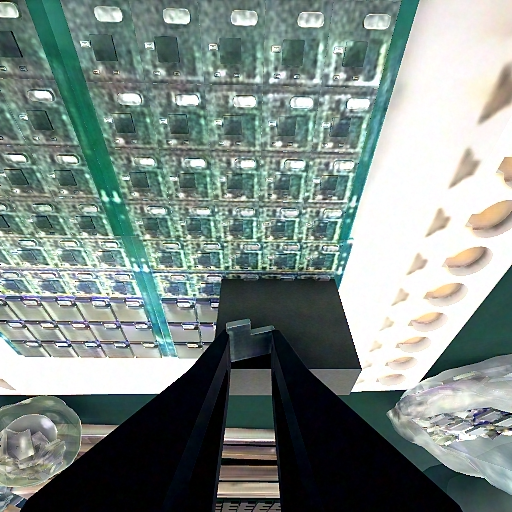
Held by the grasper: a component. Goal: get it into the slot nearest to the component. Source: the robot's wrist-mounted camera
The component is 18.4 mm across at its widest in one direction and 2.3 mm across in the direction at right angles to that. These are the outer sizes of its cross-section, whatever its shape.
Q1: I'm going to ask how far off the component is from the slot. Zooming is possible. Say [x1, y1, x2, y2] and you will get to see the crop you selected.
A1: [190, 280, 310, 400]
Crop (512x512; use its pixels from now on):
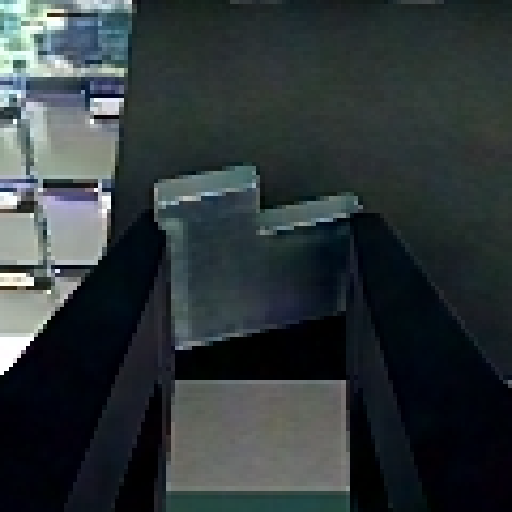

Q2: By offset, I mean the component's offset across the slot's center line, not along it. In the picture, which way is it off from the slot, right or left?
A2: left

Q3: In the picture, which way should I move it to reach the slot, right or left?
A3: right

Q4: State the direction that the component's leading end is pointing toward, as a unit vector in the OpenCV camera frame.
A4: [-0.01, 0.84, 0.55]

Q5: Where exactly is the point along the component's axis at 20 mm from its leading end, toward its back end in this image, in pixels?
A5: (260, 174)

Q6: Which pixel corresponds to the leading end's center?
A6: (261, 322)

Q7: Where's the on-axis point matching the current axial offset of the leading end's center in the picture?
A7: (299, 300)

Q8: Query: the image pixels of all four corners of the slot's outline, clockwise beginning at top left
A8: (186, 290), (409, 290), (415, 350), (182, 350)

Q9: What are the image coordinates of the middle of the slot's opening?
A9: (298, 320)

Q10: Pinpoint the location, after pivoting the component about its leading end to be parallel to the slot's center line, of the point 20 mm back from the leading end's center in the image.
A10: (260, 199)

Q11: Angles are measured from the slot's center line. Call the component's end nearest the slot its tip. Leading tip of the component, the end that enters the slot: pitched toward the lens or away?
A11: Toward the lens

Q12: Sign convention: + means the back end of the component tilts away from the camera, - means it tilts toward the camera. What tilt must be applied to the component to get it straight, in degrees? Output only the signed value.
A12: -8

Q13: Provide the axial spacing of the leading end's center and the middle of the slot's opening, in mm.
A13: 3.7 mm

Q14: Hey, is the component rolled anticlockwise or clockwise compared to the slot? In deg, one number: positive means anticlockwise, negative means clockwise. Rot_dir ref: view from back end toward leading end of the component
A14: 15

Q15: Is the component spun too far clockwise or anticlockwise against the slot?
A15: anticlockwise

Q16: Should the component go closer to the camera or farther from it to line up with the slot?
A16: Farther

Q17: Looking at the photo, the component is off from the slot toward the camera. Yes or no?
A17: Yes

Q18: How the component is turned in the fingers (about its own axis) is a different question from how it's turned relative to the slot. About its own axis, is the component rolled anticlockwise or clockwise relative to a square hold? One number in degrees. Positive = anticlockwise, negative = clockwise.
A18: 15

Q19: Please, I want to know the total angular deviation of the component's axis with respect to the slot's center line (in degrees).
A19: 8 deg
